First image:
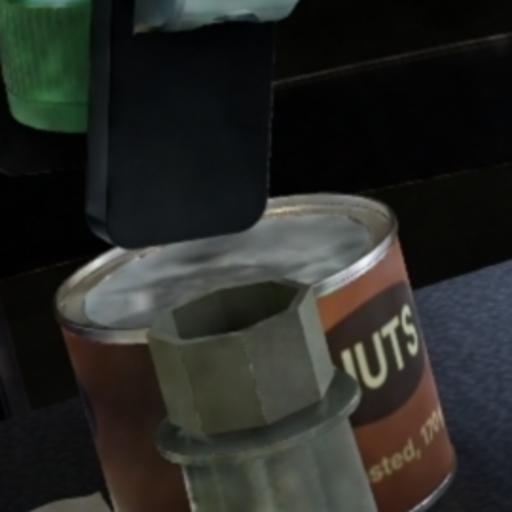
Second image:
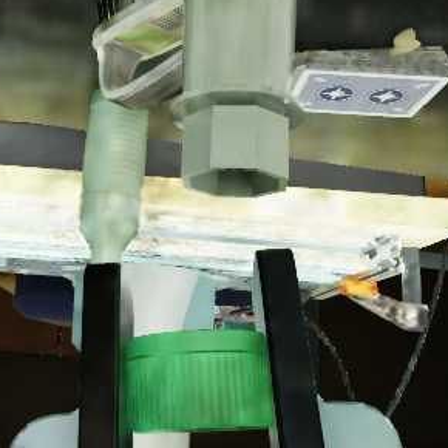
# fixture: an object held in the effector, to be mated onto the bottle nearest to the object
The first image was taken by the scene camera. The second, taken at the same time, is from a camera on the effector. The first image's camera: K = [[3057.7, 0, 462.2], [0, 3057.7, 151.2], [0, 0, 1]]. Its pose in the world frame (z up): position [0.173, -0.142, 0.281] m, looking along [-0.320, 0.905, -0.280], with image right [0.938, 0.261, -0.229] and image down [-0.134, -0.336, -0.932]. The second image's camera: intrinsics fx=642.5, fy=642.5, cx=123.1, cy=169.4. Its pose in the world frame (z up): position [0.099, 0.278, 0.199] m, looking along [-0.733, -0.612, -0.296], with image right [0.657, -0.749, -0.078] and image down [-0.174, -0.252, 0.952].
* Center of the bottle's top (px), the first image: x=229, y=309
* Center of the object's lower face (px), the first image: x=117, y=93
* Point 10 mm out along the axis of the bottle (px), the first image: x=208, y=234
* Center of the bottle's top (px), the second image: x=234, y=183
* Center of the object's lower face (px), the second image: x=194, y=339
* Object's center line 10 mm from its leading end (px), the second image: x=198, y=396
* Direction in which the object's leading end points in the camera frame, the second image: [-0.04, -0.93, 0.37]
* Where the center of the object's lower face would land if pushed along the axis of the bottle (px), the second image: x=201, y=188
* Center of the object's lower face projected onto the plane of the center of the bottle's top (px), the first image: x=178, y=313
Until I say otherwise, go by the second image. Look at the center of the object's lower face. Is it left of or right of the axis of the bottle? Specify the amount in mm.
6.3 mm left
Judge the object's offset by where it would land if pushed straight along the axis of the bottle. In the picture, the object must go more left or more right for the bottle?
More right
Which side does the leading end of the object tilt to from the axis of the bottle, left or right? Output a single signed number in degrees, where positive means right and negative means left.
-7
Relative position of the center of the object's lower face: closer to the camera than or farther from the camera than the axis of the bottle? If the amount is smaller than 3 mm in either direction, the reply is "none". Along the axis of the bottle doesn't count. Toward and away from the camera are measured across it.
Farther
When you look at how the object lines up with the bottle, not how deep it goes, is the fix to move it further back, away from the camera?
No
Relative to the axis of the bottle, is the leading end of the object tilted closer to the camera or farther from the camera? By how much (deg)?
4° farther
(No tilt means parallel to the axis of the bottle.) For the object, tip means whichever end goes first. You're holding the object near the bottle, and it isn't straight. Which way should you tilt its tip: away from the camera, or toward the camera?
toward
